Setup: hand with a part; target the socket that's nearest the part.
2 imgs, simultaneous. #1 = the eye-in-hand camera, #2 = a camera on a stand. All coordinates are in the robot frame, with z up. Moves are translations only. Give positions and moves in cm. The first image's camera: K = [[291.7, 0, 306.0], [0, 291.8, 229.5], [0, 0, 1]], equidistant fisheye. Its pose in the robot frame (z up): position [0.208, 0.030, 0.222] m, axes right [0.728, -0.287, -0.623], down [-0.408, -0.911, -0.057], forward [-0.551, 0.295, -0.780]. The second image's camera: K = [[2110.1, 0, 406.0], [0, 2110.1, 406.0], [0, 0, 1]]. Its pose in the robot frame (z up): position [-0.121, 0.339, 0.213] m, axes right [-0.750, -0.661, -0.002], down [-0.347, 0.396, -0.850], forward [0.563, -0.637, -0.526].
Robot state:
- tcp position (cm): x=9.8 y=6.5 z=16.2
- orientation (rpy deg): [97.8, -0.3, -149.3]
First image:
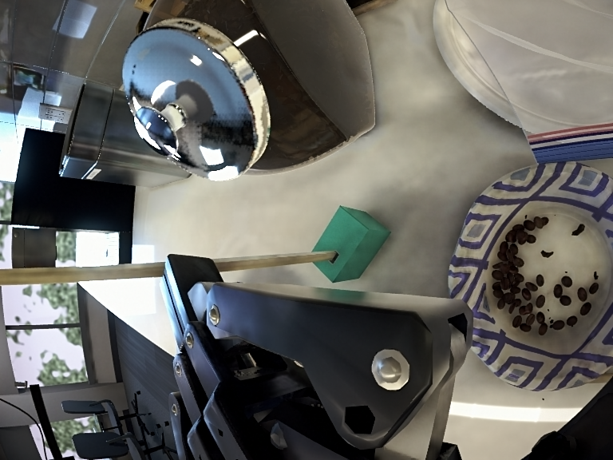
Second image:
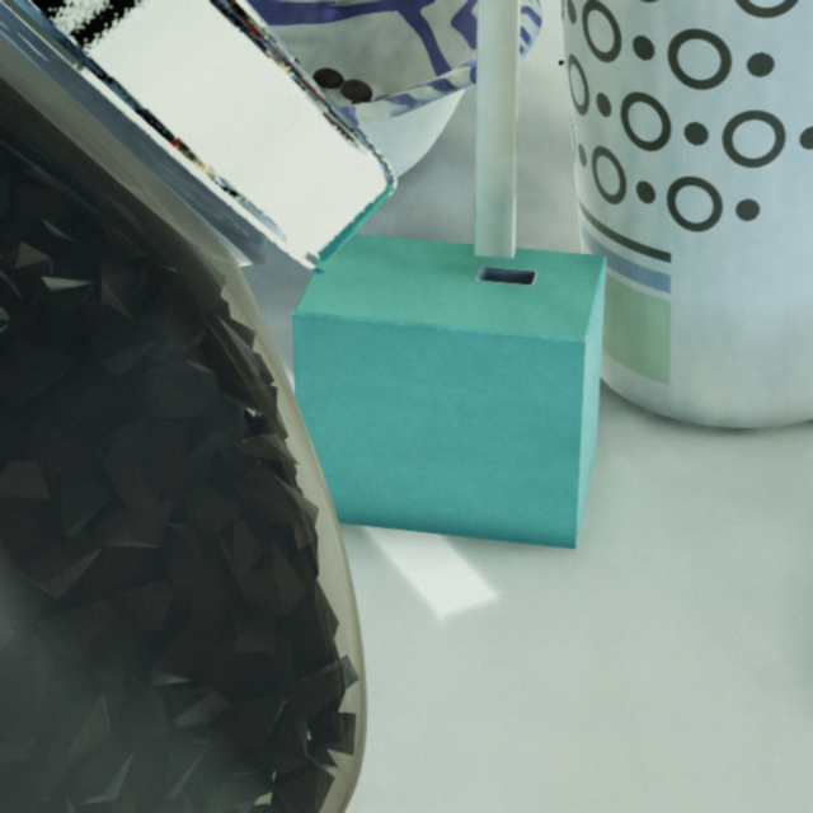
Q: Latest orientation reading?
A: [97.8, -0.3, -149.3]
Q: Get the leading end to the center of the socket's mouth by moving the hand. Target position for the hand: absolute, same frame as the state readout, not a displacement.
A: x=9.6 y=6.4 z=15.8
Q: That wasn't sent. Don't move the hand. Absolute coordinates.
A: x=9.8 y=6.5 z=16.2
